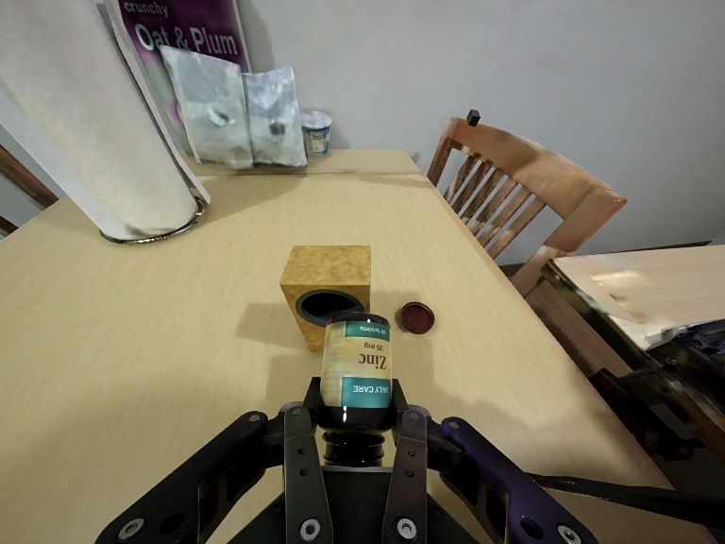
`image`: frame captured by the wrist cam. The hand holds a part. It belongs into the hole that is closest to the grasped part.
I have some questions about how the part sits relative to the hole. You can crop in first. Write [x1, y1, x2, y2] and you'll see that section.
[230, 210, 510, 490]
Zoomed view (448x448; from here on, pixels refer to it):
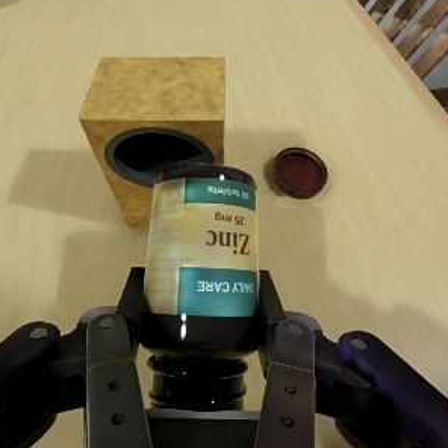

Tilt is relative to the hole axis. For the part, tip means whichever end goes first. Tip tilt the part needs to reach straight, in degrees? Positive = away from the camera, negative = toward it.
+15°

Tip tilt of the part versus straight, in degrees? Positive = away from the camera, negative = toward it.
-15°

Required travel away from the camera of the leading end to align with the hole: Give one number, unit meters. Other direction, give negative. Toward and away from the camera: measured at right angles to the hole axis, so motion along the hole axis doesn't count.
0.0131

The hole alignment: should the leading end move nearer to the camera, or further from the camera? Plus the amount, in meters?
further, 0.0131 m

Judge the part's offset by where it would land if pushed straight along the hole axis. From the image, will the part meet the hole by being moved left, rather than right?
Yes

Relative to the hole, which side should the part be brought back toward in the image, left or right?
Left

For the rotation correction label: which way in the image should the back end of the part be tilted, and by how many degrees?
Left, 2°
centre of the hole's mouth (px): (160, 161)
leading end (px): (205, 176)
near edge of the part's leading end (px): (211, 162)
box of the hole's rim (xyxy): [113, 133, 206, 185]
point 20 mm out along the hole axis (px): (154, 196)
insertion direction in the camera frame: [0.04, -0.73, 0.69]
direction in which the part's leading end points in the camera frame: [0.03, -0.88, 0.47]

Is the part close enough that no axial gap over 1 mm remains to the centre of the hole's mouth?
no
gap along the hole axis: 0.0145 m
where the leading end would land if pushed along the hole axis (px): (207, 151)
